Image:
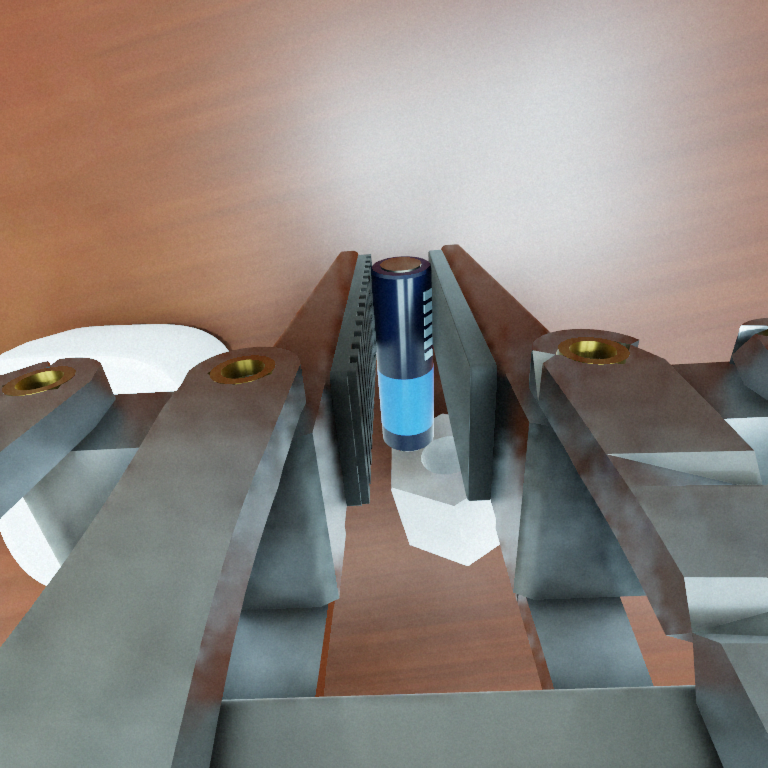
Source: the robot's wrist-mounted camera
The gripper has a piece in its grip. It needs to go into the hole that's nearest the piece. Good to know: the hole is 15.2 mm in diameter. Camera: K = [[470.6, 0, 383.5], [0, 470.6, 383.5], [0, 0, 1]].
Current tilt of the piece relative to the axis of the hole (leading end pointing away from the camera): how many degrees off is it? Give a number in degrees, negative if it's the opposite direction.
-1
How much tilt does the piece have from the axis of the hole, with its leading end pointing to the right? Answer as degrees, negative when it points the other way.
-10
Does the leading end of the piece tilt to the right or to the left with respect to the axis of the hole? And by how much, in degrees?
10 degrees left
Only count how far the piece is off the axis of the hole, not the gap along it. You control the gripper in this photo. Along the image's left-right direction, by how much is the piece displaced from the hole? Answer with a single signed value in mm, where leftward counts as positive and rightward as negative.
+10 mm
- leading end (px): (408, 440)
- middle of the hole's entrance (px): (447, 454)
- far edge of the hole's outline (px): (442, 437)
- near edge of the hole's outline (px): (453, 473)
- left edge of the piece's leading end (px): (385, 442)
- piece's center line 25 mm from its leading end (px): (405, 362)
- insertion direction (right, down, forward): [0.23, 0.80, 0.55]
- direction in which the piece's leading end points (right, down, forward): [0.06, 0.84, 0.54]
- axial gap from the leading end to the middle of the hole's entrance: 8 mm
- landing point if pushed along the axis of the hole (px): (414, 460)
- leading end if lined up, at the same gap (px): (443, 433)
